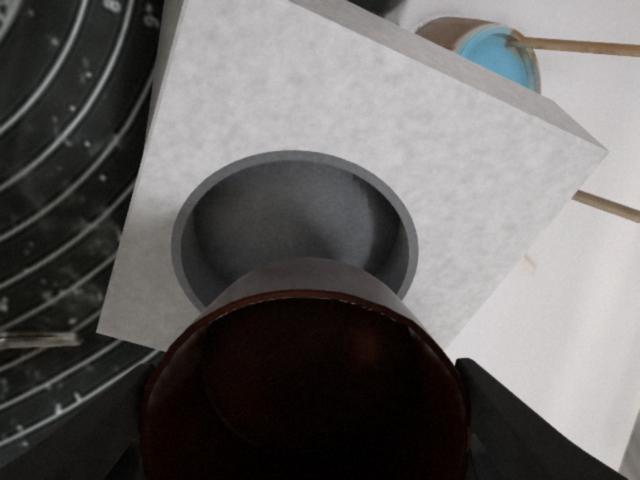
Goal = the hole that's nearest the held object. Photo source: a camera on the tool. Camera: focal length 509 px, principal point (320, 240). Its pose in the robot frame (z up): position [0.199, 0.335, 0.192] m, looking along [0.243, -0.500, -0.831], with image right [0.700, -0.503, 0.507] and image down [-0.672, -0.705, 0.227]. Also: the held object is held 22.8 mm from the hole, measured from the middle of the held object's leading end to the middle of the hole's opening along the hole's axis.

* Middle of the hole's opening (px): (295, 263)
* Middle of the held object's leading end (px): (308, 361)
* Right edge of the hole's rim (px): (408, 265)
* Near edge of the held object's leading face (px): (313, 255)
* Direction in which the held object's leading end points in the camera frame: [0.00, -0.27, 0.96]
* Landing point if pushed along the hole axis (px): (309, 300)
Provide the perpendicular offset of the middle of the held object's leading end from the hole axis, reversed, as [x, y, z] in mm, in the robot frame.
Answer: [3.0, 13.6, 2.1]
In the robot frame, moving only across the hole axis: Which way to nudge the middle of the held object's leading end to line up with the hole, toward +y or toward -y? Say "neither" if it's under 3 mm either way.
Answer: +y
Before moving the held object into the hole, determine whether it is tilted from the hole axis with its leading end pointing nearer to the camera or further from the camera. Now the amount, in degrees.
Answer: Further, 19°
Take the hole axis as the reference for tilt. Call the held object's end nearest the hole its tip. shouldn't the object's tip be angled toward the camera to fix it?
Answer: yes
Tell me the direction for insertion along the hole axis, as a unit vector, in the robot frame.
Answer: [0.58, 0.00, -0.82]
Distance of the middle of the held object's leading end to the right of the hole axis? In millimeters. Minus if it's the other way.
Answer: 4.1
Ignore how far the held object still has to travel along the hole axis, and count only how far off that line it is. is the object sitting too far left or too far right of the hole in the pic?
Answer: too far right
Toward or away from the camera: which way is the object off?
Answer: Away from the camera
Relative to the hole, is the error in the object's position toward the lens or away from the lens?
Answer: Away from the lens
